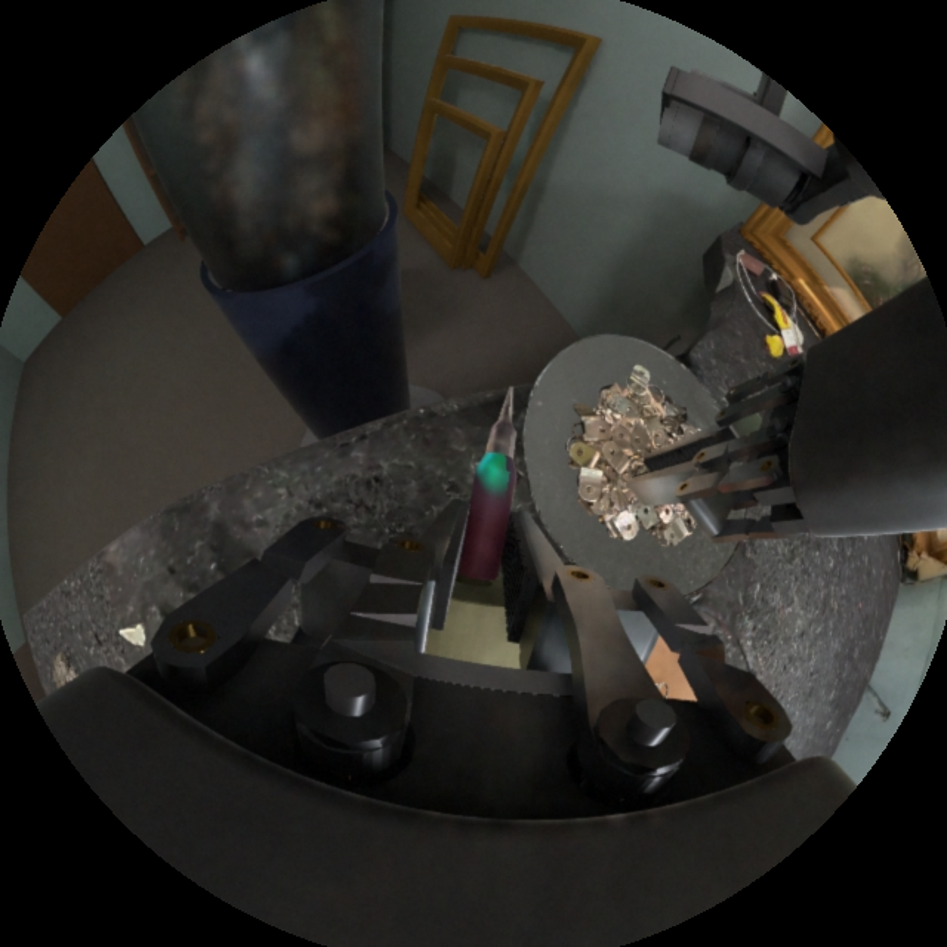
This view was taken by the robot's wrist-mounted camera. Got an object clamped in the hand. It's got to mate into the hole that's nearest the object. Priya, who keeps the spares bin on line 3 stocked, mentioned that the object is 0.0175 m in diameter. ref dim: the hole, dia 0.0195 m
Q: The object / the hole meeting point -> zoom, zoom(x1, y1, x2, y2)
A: zoom(380, 430, 620, 670)
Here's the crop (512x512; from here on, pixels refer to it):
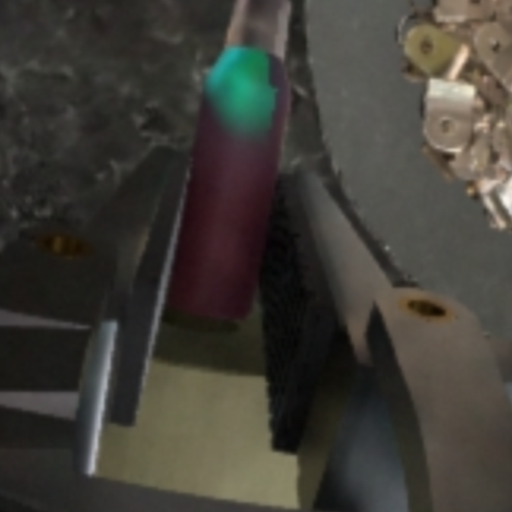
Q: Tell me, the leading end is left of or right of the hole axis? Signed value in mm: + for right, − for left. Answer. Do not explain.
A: 2.3
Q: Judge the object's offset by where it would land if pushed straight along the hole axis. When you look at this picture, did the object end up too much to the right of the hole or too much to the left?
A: right
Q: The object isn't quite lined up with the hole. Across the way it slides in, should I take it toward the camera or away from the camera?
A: away
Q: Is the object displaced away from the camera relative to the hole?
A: No
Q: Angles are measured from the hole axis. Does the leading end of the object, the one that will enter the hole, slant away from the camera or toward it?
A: toward
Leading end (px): (206, 311)
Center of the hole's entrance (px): (193, 318)
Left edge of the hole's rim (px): (147, 309)
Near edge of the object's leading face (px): (206, 316)
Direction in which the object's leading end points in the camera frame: [-0.18, 0.97, -0.18]
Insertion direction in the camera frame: [-0.18, 0.98, -0.07]
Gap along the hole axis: 4.7 mm
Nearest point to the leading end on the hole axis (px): (197, 297)
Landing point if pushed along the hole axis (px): (202, 334)
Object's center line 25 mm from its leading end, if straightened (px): (231, 185)
